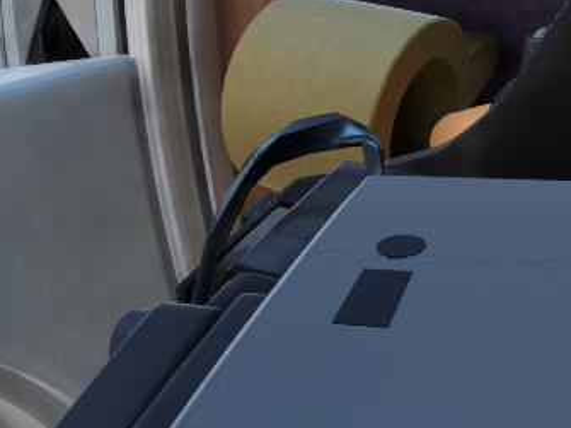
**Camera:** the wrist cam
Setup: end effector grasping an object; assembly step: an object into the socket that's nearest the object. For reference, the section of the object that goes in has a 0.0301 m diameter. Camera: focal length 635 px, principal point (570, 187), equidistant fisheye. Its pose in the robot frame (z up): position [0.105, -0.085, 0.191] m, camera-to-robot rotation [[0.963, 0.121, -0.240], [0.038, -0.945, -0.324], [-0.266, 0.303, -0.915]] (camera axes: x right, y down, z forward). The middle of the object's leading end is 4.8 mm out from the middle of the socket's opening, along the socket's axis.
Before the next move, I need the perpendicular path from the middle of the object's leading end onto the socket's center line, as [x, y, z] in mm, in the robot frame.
[0.0, 0.2, -4.5]
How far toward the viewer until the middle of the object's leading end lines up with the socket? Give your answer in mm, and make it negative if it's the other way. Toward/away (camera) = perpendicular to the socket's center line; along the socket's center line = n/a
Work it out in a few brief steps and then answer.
Leading end at (434, 136), socket at (426, 126)
Gap along the axis ≈ 4.8 mm
Pushed straight in, it lands at (417, 131)
Its miss has a component of 6.9 px toward the viewer
Scale that way ≈ 1.67 px/mm
Offset = 6.9 / 1.67 = 4.1 mm
Final answer: -4.1
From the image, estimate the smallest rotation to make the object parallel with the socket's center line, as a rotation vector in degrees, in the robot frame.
[1, 5, -4]
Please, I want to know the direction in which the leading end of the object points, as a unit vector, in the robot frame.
[-0.99, 0.10, -0.09]
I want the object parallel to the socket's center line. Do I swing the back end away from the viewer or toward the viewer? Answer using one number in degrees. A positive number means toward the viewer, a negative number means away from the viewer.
-6
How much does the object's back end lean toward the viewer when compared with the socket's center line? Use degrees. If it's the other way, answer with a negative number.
6
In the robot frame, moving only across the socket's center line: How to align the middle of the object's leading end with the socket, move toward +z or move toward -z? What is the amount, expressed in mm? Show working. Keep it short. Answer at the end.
Move toward the bottom of the picture ≈ -1.8 mm, along [-0.15, -0.93, 0.34]
Move away from the viewer ≈ 4.1 mm, along [-0.05, -0.34, -0.94]
z: -1.8 × 0.34 + 4.1 × -0.94 = -4.5 mm
Final answer: -z, 4.5 mm
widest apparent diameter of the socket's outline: 141 px
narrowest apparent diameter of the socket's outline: 59 px
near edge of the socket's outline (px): (395, 117)
